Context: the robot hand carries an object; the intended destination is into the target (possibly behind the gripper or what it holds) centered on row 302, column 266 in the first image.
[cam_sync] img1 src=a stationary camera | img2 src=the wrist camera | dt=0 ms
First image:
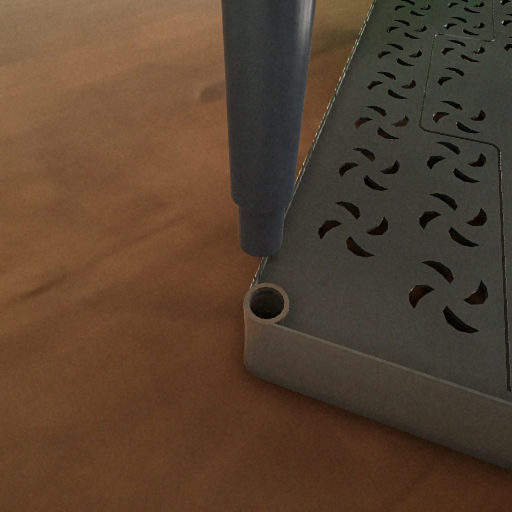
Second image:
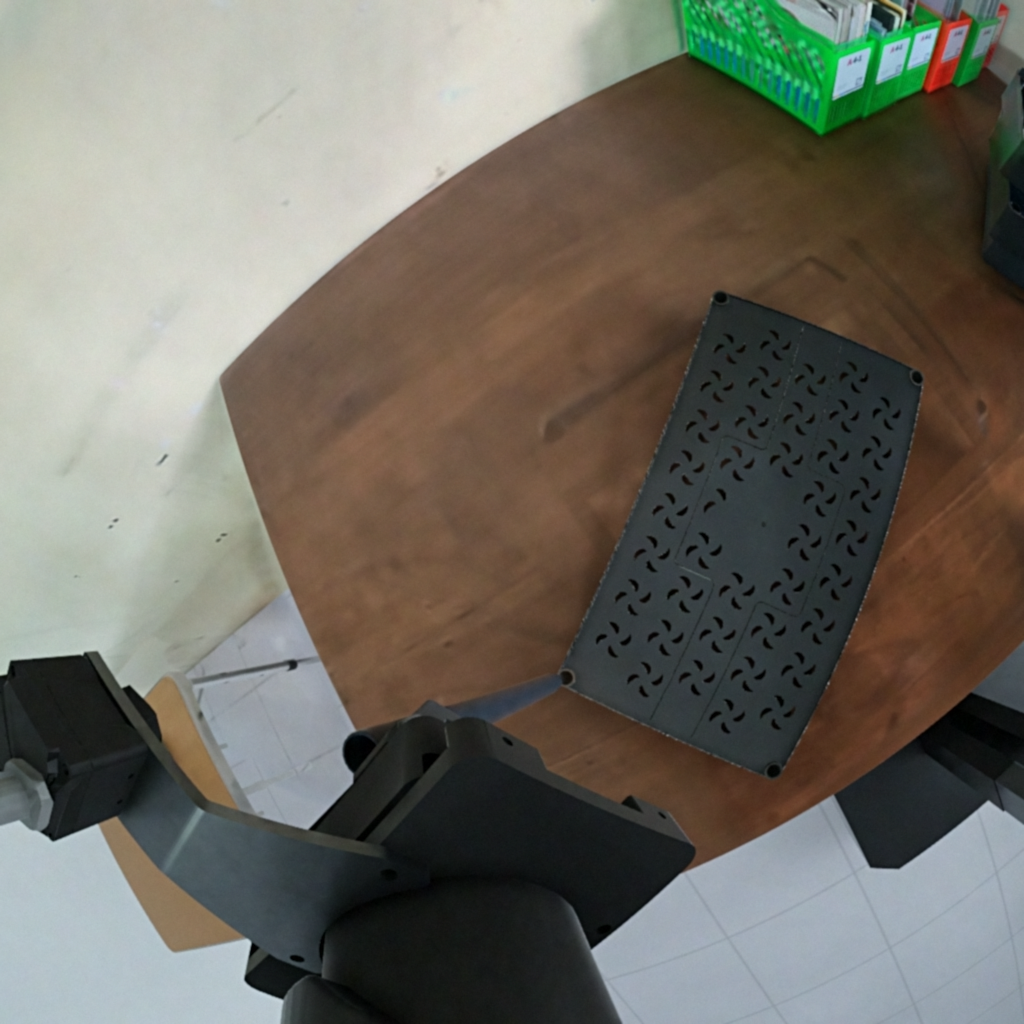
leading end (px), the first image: [260, 241]
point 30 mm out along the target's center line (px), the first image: [268, 254]
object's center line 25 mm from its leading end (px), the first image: [262, 168]
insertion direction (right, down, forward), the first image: [0.00, 0.57, 0.82]
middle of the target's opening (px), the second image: [565, 677]
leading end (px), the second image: [554, 681]
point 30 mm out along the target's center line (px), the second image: [557, 684]
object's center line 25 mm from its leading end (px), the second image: [547, 684]
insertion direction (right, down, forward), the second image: [0.31, 0.12, 0.94]
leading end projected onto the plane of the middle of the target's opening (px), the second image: [563, 674]
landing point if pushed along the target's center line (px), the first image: [259, 294]
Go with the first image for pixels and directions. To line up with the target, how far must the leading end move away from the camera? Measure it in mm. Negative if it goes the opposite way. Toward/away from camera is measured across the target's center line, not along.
-3.1
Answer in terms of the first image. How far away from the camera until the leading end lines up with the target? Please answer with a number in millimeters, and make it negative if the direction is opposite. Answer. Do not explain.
-3.1
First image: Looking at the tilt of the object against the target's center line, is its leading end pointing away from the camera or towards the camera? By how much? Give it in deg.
6° towards
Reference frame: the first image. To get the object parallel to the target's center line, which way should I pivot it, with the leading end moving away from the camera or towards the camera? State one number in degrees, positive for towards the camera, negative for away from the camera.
-6
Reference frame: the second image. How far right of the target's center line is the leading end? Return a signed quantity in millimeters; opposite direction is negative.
-2.2
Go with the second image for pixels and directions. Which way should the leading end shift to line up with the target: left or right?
right
